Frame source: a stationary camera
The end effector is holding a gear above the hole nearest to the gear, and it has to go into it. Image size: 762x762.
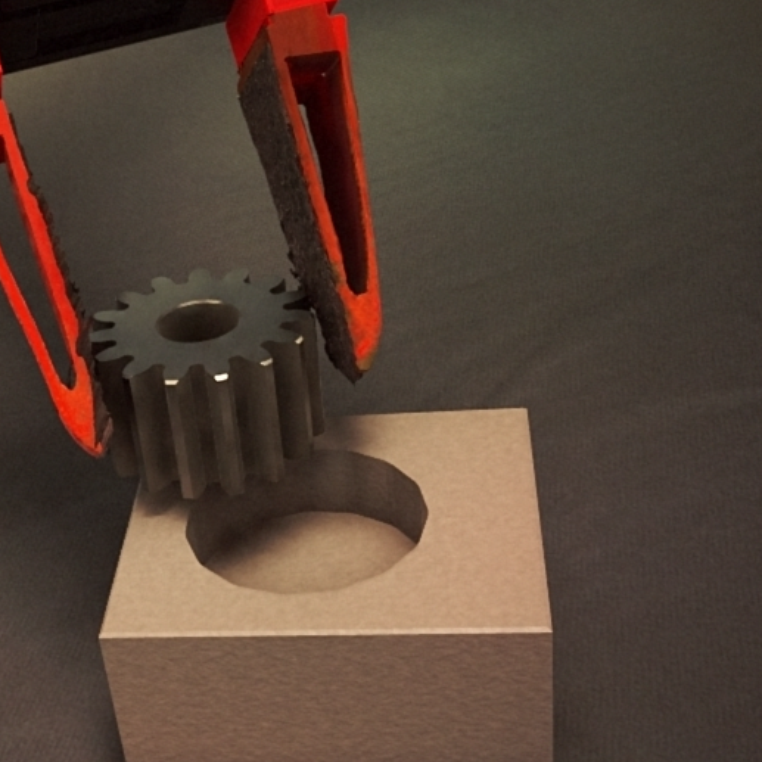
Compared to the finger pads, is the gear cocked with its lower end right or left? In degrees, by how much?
0°
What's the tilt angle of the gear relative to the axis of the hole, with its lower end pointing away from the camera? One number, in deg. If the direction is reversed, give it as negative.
0
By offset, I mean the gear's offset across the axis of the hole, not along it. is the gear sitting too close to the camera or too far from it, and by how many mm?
too far from the camera, 21 mm
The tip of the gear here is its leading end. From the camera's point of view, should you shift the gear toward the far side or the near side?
The near side
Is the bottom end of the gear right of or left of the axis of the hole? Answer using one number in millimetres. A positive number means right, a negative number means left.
-15
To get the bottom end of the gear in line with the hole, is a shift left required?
no
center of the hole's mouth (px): (305, 516)
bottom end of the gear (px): (214, 435)
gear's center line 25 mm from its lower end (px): (198, 322)
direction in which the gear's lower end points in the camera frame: [0.15, 0.83, 0.53]
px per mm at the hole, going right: 5.5
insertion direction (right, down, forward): [0.15, 0.83, 0.53]
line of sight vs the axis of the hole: 53°
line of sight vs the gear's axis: 57°
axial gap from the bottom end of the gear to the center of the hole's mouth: 6 mm
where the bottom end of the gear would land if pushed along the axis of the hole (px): (218, 461)
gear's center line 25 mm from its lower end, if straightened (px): (197, 322)
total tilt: 0°
